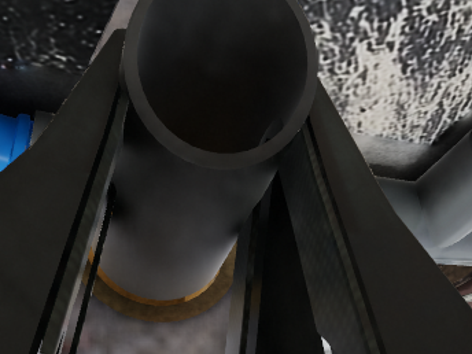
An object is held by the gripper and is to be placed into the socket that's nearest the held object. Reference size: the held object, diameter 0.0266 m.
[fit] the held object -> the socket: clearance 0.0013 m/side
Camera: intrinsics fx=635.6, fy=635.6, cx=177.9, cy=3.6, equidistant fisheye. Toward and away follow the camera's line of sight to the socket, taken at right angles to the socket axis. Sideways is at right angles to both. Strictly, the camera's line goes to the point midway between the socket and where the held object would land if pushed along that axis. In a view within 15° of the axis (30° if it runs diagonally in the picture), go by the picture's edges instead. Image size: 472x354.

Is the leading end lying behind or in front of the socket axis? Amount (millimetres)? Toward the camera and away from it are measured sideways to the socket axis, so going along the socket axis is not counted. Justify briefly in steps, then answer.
Leading end at (158, 238), socket at (155, 238)
Gap along the axis ≈ 3.9 mm
Pushed straight in, it lands at (154, 246)
Its miss has a component of 7.5 px toward the viewer
Scale that way ≈ 4.3 px/mm
Offset = 7.5 / 4.3 = 1.7 mm
=> 1.7 mm in front
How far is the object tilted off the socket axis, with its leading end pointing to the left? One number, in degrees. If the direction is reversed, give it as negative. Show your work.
Leading end at (158, 238)
50 mm back along its center line: (219, 71)
If it were straight, that would be at (242, 79)
The difference has a component of 24.1 px to the left
At about 7.37 px/mm, that's 24.1 / 7.37 = 3.3 mm
Its tail end leans asin(3.3 / 50) = 4° that way, so its leading end points to the right
=> -4
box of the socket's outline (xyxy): [83, 177, 224, 305]
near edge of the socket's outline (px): (123, 296)
